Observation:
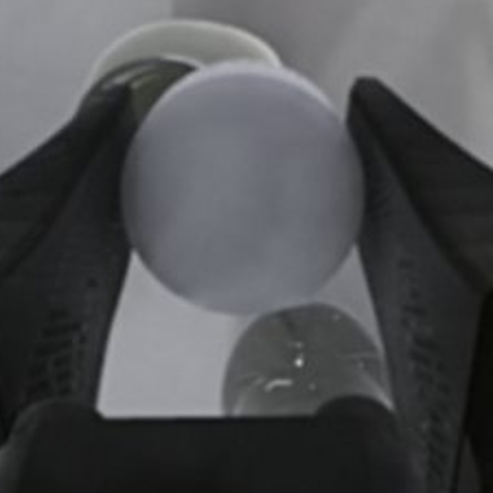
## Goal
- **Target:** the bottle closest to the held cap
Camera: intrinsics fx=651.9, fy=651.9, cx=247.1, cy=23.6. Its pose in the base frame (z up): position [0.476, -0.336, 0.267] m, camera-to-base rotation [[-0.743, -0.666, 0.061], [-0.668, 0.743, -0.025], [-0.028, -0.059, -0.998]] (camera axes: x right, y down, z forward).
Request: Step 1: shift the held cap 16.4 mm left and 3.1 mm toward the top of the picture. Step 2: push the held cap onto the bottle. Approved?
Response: Not yet. Swing the held cap's back end 6.2 degrees toward the top of the picture, pivoting on its leading end. Then make that move, and push it straight on.
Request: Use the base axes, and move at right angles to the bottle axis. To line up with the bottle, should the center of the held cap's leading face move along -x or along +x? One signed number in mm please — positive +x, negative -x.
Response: 14.3
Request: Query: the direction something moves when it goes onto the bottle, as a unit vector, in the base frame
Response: [0.00, 0.00, -1.00]
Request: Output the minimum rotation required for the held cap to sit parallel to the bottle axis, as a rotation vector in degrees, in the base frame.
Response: [4, 5, 0]
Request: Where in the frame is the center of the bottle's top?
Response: (156, 147)
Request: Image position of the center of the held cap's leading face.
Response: (244, 167)
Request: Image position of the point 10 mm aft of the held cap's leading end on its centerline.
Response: (243, 183)
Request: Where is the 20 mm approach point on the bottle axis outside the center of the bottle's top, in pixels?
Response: (134, 164)
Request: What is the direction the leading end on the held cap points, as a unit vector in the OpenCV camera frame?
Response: [0.01, -0.05, 1.00]
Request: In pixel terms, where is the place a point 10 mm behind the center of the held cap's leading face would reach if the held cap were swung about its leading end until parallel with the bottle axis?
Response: (242, 176)
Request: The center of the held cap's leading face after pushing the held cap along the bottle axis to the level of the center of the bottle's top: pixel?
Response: (244, 164)
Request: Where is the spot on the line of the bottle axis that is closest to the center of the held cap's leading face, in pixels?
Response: (153, 149)
